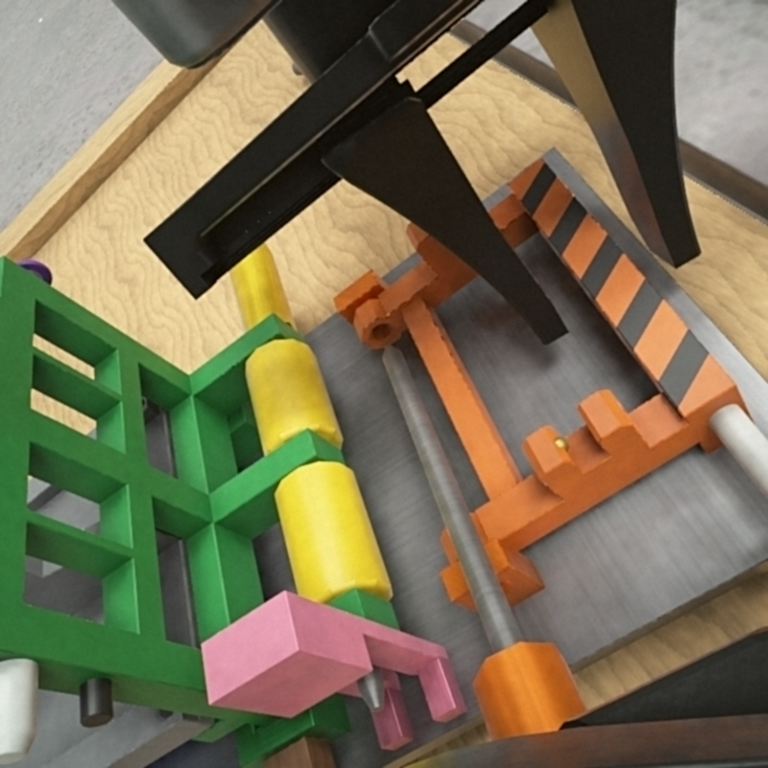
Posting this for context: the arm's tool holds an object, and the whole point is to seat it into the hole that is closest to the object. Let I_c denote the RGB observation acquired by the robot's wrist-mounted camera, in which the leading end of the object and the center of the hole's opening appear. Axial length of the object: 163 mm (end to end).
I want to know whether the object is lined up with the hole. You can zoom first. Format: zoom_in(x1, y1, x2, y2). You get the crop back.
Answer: zoom_in(330, 300, 450, 420)
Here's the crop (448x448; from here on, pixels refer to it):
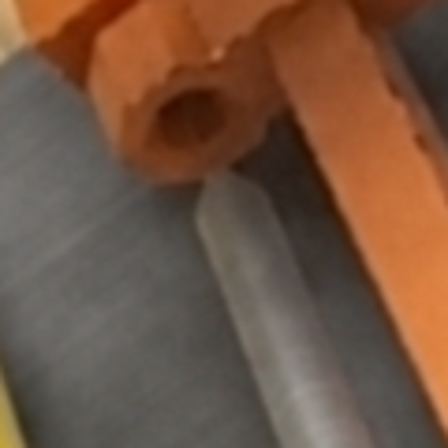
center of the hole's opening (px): x=194, y=125
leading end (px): x=221, y=181
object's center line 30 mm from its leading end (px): x=302, y=383
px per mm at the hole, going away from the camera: 8.4
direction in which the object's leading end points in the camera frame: [-0.19, -0.54, 0.82]
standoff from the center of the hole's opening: 4.8 mm
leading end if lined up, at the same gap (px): x=211, y=164
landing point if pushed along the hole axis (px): x=203, y=142
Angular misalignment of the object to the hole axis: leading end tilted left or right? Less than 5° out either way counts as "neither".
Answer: neither
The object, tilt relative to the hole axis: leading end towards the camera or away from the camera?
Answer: away
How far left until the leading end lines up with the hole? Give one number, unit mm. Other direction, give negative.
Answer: 0.1
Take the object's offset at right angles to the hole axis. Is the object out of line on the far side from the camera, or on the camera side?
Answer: On the far side from the camera, 2.4 mm.
